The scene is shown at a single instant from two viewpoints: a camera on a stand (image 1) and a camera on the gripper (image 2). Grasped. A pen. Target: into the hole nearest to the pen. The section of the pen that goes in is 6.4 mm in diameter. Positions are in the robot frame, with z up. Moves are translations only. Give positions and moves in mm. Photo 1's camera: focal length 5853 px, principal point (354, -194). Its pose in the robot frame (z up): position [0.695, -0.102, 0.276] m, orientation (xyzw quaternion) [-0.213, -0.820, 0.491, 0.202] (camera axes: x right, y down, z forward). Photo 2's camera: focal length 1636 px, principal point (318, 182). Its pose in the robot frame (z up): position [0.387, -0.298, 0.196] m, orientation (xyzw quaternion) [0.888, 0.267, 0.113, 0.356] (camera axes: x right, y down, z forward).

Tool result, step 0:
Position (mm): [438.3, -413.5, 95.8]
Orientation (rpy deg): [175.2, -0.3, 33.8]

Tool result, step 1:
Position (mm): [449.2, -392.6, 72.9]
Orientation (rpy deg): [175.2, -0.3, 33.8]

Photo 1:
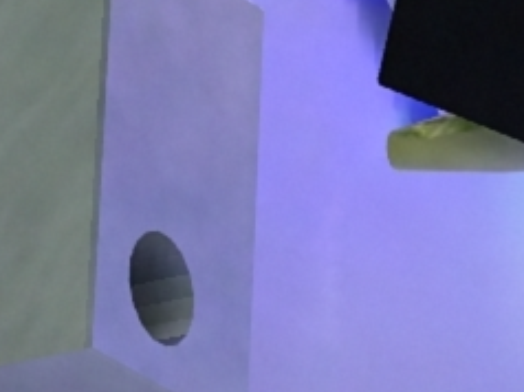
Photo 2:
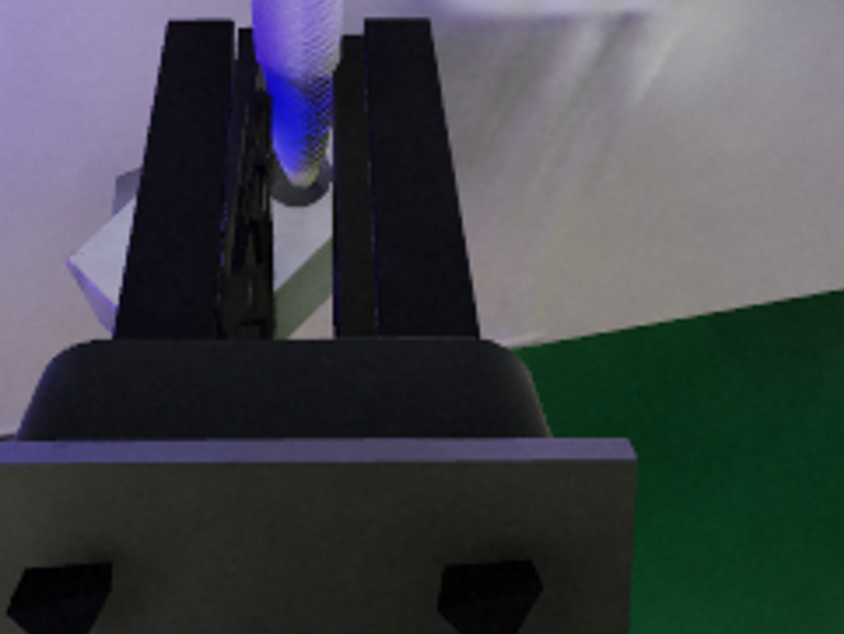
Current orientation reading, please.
[175.2, -0.3, 33.8]
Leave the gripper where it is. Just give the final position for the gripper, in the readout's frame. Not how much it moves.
[449.2, -392.6, 72.9]
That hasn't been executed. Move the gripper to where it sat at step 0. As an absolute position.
[438.3, -413.5, 95.8]
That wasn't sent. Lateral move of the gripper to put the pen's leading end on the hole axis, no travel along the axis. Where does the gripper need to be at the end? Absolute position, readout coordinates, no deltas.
[446.9, -389.8, 66.7]
